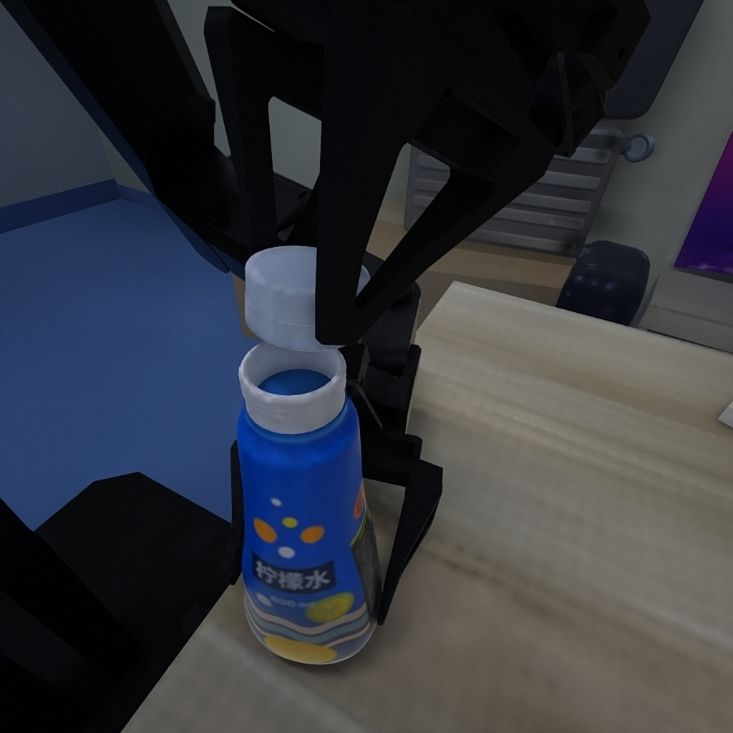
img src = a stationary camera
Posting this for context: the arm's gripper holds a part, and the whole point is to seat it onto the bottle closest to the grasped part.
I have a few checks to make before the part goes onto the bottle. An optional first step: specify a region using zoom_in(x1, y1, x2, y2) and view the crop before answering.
zoom_in(170, 240, 420, 490)
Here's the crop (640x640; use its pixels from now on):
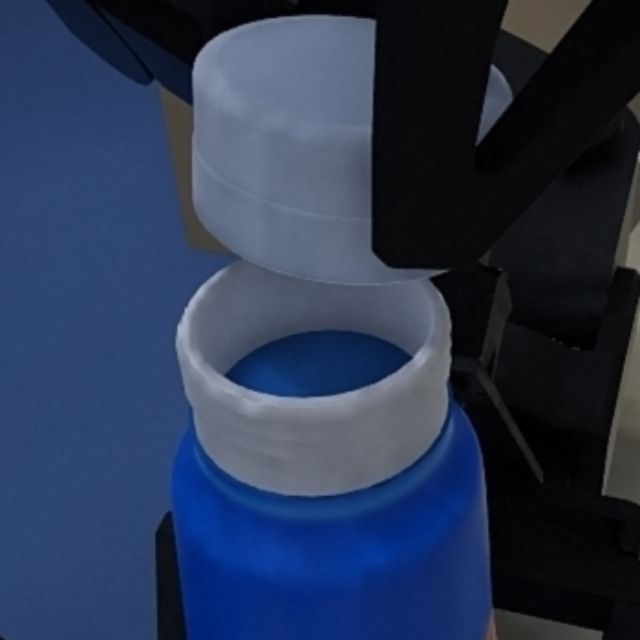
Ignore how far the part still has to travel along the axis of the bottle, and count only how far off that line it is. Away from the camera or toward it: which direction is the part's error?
Away from the camera.
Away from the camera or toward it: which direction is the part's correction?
Toward the camera.
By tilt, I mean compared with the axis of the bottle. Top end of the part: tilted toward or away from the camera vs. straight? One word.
away
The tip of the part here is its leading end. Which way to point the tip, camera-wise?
Away from the camera.
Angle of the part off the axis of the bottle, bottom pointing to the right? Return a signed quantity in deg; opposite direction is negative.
-7
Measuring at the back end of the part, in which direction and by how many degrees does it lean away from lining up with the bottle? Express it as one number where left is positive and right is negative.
-7°
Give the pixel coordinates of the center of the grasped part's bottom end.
[347, 205]
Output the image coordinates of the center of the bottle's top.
[314, 316]
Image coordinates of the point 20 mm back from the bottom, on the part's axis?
[358, 68]
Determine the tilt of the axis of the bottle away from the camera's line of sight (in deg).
51°
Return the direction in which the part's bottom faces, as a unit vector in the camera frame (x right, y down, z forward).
[-0.15, 0.82, 0.56]
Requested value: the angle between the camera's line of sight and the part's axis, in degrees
61°
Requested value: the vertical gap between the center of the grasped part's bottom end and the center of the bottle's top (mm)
6 mm
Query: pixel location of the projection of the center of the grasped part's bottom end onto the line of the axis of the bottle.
[311, 279]
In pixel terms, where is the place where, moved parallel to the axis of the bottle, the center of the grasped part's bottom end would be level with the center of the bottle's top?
[350, 241]
